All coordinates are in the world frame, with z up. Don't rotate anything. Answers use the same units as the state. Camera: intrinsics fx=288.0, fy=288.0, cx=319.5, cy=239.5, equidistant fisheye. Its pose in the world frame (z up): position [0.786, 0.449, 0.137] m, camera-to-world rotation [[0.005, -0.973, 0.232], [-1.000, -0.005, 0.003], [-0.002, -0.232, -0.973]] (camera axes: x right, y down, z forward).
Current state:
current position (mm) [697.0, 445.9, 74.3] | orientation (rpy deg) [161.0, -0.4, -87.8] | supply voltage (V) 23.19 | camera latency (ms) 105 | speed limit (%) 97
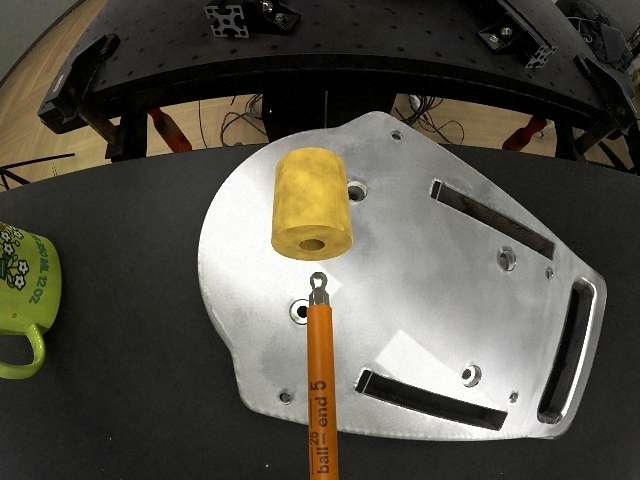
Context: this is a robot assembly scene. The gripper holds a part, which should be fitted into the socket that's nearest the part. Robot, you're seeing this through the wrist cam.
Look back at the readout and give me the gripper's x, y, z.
[697.0, 445.9, 74.3]
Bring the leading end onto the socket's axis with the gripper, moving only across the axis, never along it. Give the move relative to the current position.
[0.0, 1.9, 0.4]
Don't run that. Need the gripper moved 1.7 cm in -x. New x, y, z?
[680.0, 445.9, 74.3]
